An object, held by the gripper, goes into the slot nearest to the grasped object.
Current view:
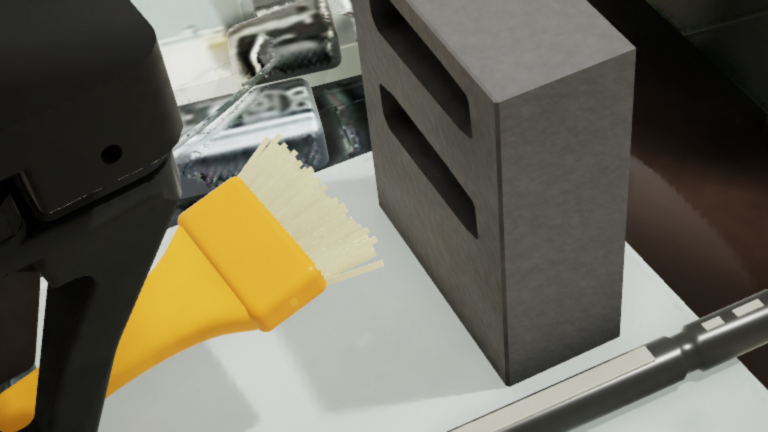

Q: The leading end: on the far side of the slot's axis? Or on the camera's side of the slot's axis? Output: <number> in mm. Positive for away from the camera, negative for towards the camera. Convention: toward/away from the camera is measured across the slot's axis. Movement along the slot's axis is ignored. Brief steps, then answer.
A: Leading end at (331, 191), slot at (426, 158)
Gap along the axis ≈ 20.2 mm
Pushed straight in, it lands at (428, 152)
Its miss has a component of 4.1 px towards the camera
Scale that way ≈ 1.54 px/mm
Offset = 4.1 / 1.54 = 2.7 mm
Answer: -2.7
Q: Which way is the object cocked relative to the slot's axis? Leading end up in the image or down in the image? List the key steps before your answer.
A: Leading end at (331, 191)
50 mm back along its center line: (108, 355)
If it were straight, that would be at (73, 294)
The difference has a component of 69.3 px down in the image
At about 5.64 px/mm, that's 69.3 / 5.64 = 12.3 mm
Its tail end leans asin(12.3 / 50) = 14° that way, so its leading end points up in the image
Answer: Up
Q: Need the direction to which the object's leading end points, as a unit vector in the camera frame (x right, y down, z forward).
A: [0.79, -0.59, 0.15]
